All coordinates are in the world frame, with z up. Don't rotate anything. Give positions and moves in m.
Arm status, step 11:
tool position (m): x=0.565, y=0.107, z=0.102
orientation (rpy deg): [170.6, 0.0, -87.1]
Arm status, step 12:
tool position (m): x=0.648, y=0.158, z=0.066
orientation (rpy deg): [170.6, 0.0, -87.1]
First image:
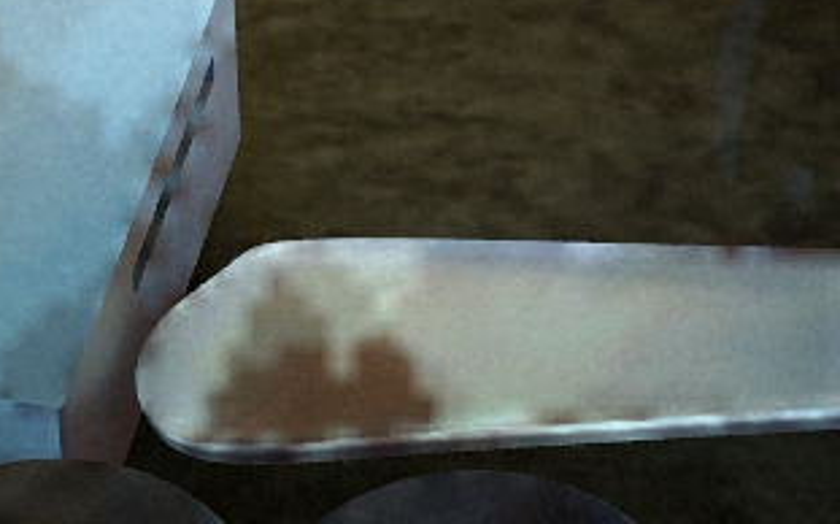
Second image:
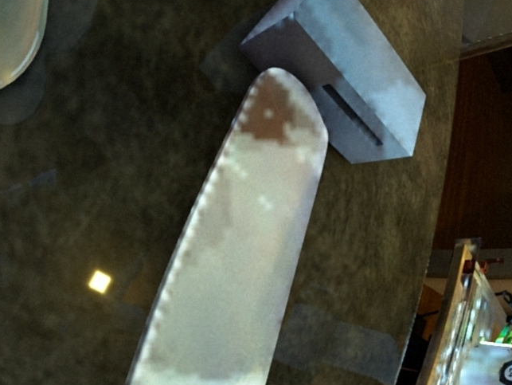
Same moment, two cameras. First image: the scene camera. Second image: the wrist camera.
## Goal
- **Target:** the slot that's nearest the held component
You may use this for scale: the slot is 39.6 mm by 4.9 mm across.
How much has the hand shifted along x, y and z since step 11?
x=0.083, y=0.051, z=-0.036
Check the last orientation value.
[170.6, 0.0, -87.1]
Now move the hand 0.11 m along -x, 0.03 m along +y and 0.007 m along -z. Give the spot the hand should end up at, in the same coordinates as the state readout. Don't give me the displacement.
x=0.538, y=0.188, z=0.059
